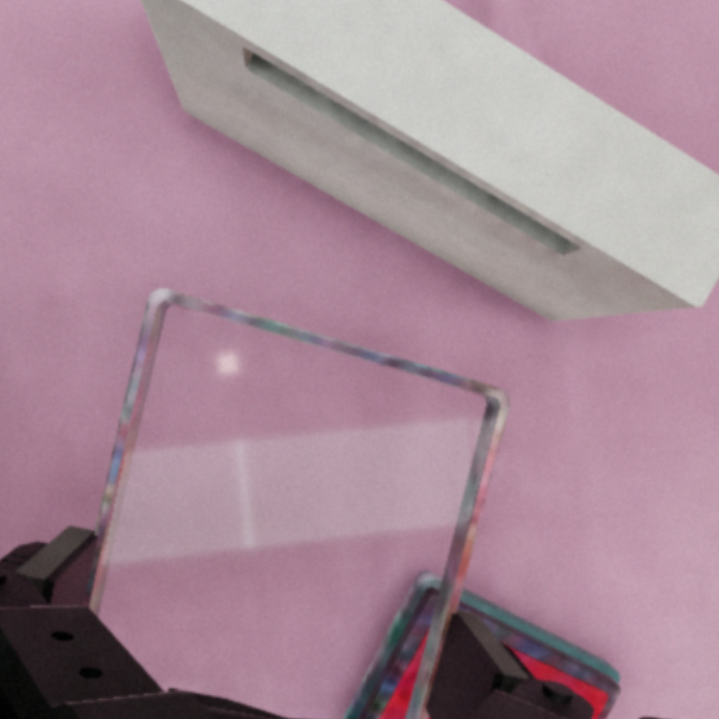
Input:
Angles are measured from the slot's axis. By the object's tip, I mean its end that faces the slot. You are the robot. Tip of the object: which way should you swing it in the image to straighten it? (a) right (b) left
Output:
a

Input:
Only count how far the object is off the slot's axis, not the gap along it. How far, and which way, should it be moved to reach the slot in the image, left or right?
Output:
3 mm left

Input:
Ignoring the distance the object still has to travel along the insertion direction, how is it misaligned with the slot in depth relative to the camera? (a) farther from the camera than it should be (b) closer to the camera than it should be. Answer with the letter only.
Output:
b

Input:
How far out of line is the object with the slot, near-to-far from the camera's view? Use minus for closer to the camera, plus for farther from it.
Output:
-3 mm

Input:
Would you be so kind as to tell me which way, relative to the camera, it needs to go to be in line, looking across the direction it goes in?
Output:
Away from the camera
